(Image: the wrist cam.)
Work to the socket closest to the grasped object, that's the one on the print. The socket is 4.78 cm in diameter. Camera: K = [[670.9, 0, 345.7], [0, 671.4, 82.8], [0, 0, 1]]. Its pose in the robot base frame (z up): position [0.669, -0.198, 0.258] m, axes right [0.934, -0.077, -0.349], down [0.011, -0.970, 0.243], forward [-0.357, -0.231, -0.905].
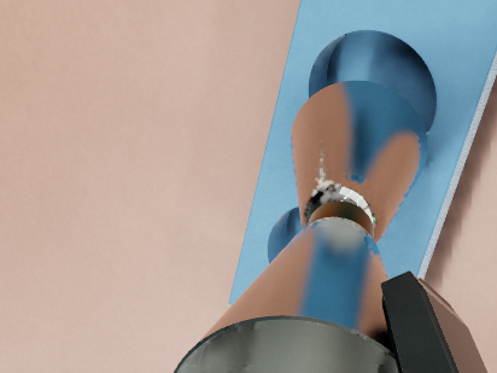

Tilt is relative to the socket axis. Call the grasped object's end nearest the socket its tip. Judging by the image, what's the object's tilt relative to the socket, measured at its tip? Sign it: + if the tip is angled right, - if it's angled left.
-15°
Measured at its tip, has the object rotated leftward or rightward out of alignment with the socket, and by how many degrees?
Leftward, 15°
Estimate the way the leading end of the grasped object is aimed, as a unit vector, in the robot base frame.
[-0.24, 0.09, -0.97]
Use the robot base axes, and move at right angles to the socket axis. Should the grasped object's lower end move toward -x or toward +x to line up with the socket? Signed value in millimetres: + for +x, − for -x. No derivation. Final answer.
-1.3
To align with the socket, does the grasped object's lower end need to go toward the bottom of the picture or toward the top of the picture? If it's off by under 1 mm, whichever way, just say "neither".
up
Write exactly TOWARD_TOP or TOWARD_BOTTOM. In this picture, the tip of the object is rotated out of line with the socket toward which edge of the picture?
TOWARD_TOP
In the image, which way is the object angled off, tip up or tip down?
Tip up
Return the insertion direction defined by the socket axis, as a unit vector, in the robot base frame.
[0.00, 0.00, -1.00]
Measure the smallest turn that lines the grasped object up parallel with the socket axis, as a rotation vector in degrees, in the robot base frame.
[-5, -14, 0]
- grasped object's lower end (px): [358, 145]
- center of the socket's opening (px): [370, 96]
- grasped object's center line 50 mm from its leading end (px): [342, 223]
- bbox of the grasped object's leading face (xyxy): [291, 80, 427, 206]
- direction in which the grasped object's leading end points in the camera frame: [0.10, -0.32, 0.94]
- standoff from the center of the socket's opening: 18.9 mm
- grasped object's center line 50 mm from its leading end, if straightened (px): [295, 207]
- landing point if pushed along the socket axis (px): [376, 127]
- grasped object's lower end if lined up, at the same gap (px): [352, 111]
